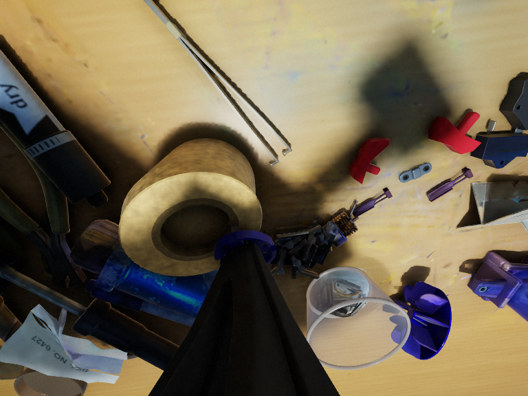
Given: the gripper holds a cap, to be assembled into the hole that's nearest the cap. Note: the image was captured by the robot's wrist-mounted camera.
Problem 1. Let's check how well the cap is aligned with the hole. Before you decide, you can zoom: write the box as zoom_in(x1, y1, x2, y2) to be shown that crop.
zoom_in(90, 120, 350, 380)
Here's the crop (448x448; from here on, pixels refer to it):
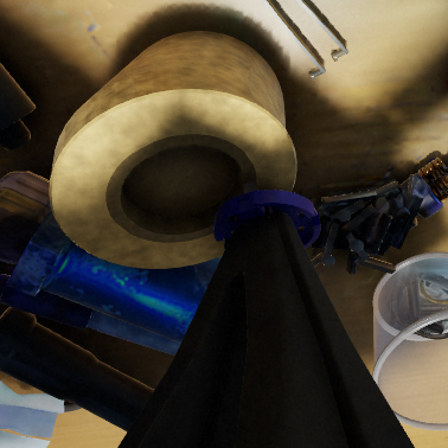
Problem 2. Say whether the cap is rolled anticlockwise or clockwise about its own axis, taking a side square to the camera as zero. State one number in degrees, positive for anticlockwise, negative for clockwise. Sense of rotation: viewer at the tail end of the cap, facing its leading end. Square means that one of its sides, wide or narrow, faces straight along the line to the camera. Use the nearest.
+22
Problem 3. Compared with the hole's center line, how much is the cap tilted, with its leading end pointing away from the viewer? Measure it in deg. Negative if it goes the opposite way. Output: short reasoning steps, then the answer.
If it were straight, the cap would be seen about 49° from end-on
It's seen about 56° from end-on
Its tail end leans 56 - 49 = 7° away from the viewer, so its leading end points toward the viewer
Answer: -7
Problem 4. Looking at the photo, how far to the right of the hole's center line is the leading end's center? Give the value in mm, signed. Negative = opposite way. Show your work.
Leading end at [267, 204], hole at [185, 193]
Gap along the axis ≈ 1.6 mm
Pushed straight in, it lands at [265, 200]
Its miss has a component of 74.4 px to the right
Scale that way ≈ 3.94 px/mm
Offset = 74.4 / 3.94 = 18.9 mm
Answer: +18.9
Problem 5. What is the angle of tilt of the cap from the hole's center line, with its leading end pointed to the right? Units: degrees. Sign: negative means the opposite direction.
+15
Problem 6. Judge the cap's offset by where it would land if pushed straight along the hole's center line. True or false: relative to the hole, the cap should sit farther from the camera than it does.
False
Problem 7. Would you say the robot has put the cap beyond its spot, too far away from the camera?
Yes
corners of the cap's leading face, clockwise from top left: [243, 184], [256, 180], [287, 222], [276, 225]
